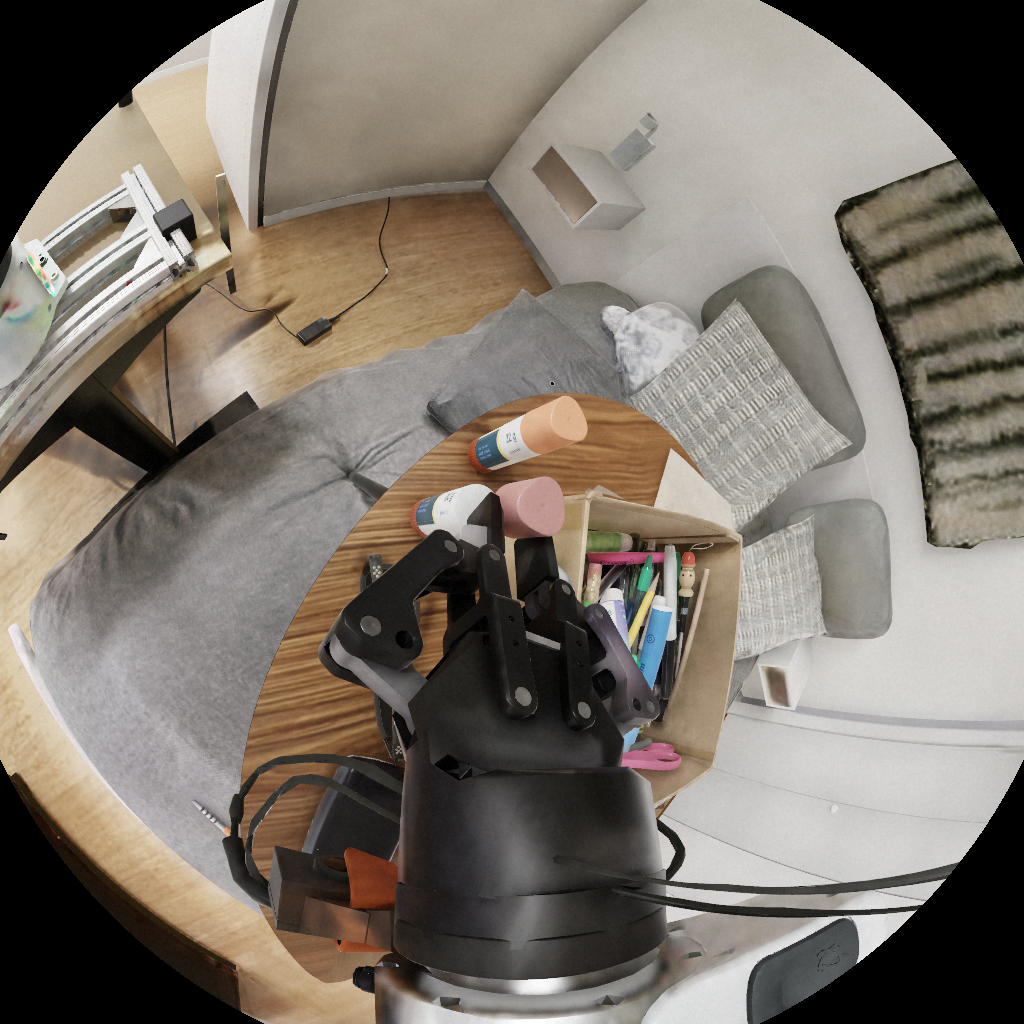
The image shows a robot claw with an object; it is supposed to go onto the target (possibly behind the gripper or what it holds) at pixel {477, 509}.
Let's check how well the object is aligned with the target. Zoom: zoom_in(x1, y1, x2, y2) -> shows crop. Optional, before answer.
zoom_in(420, 430, 560, 570)
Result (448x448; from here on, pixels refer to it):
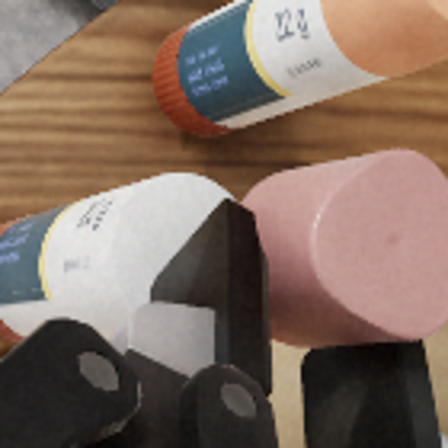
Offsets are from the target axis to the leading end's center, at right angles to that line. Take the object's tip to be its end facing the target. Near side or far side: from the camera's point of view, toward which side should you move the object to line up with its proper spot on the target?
Near side
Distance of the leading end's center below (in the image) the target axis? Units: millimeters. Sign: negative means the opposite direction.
+3.6
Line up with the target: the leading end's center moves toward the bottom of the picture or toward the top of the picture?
Up
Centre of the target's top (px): (185, 254)
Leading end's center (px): (304, 258)
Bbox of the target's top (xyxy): [109, 172, 256, 336]
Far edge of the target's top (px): (256, 243)
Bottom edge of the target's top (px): (198, 336)
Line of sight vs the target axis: 27°
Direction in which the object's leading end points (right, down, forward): [-0.52, 0.08, 0.85]
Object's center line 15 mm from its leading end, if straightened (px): (359, 250)
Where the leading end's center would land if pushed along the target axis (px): (244, 267)
